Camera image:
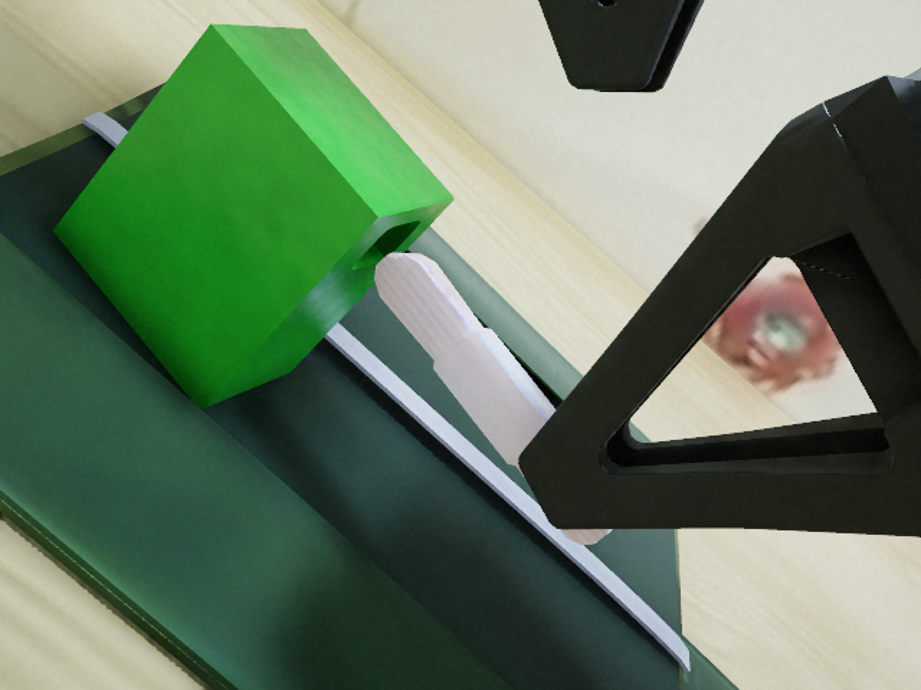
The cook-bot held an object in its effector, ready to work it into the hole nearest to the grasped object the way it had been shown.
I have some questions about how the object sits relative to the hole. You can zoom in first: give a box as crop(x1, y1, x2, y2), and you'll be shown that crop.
crop(320, 170, 620, 470)
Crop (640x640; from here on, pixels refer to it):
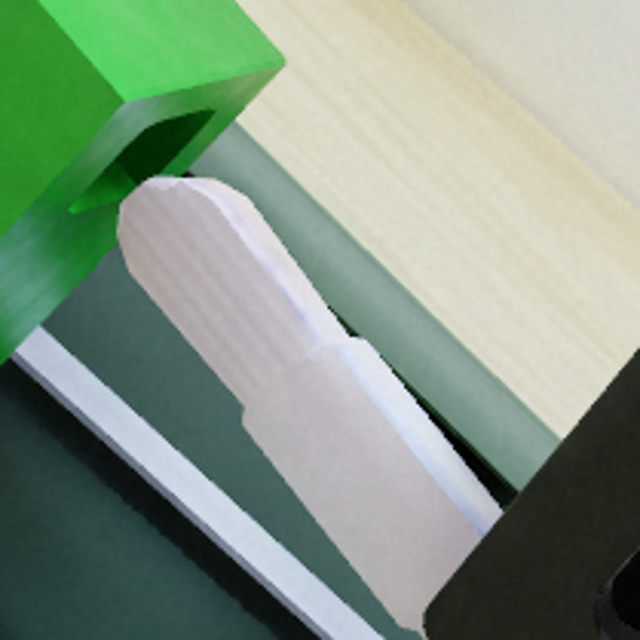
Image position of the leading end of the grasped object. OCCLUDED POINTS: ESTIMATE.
(156, 191)
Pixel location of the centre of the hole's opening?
(143, 160)
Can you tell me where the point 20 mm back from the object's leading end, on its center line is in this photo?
(297, 371)
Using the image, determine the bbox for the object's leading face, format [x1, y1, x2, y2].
[101, 163, 208, 218]
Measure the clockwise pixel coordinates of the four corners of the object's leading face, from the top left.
(101, 218), (164, 163), (208, 166), (148, 218)
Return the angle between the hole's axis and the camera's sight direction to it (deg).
77
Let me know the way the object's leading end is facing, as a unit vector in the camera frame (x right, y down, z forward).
[-0.61, -0.78, 0.12]
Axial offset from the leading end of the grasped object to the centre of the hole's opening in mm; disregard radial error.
2.4 mm
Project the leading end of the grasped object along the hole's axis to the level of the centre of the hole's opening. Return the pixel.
(138, 171)
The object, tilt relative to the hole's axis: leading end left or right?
Right
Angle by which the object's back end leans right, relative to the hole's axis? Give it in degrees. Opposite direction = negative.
-3
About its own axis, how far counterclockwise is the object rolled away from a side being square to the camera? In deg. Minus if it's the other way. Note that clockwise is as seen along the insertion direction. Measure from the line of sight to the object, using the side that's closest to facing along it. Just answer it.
+13
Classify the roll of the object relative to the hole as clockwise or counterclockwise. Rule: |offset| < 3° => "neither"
Clockwise
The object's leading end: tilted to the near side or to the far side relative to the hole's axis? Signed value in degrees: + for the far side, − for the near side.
-1
